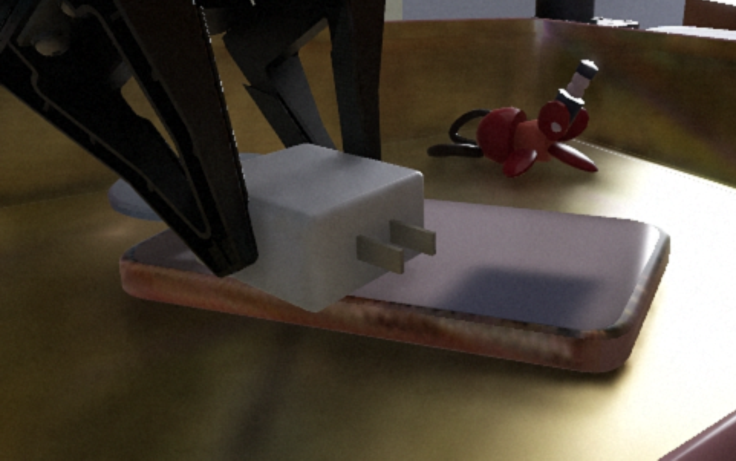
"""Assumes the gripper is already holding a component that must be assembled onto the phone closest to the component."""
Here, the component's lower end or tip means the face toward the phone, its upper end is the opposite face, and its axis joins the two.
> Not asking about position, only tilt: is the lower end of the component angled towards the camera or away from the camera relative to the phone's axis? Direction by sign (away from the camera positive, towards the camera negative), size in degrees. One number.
0
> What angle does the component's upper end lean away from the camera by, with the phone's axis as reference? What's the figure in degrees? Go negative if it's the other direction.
0
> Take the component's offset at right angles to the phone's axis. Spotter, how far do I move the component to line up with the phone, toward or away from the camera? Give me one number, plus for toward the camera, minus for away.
-14.2 mm
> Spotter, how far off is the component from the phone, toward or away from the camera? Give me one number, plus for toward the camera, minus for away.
+14.2 mm
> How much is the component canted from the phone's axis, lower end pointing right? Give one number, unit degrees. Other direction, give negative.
1
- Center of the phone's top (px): (413, 239)
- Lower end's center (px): (312, 258)
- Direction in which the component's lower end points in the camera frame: [-0.02, 0.95, 0.30]
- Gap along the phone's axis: 2.1 mm
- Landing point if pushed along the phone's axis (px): (313, 265)
